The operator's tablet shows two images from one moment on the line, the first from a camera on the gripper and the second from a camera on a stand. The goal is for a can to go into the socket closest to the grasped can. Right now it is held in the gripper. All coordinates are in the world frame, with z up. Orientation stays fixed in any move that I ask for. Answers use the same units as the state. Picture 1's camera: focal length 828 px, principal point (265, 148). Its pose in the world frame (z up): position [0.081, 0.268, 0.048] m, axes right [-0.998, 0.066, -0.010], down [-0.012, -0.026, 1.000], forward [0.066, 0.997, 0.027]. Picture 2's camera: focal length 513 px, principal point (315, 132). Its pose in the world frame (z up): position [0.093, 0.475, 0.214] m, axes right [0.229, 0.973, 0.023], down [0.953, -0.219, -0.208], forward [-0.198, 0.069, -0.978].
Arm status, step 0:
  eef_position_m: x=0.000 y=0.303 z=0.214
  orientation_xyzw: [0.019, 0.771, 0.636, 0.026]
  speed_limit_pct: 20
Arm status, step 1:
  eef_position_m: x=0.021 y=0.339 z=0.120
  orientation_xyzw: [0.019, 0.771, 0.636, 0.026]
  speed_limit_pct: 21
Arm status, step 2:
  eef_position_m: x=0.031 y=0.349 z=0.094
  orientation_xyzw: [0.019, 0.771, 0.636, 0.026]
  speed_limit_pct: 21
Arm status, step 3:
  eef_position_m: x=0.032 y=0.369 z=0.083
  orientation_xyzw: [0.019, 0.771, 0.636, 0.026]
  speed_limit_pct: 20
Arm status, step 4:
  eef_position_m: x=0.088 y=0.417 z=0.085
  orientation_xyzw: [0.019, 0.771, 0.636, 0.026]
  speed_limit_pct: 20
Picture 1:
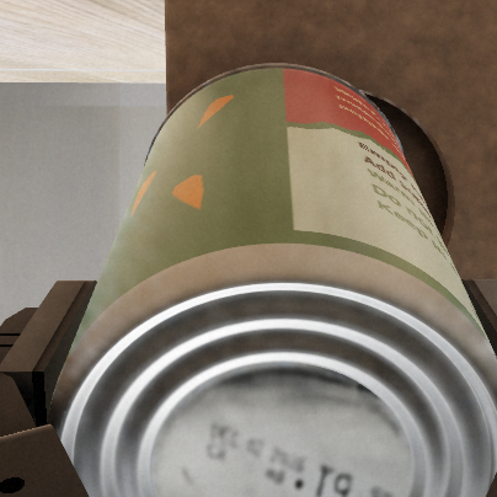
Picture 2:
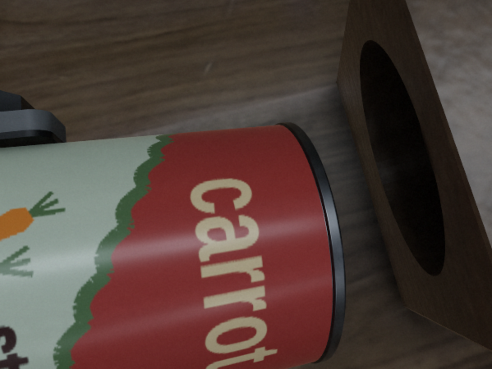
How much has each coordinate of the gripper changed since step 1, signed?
x=0.067 y=0.078 z=-0.035
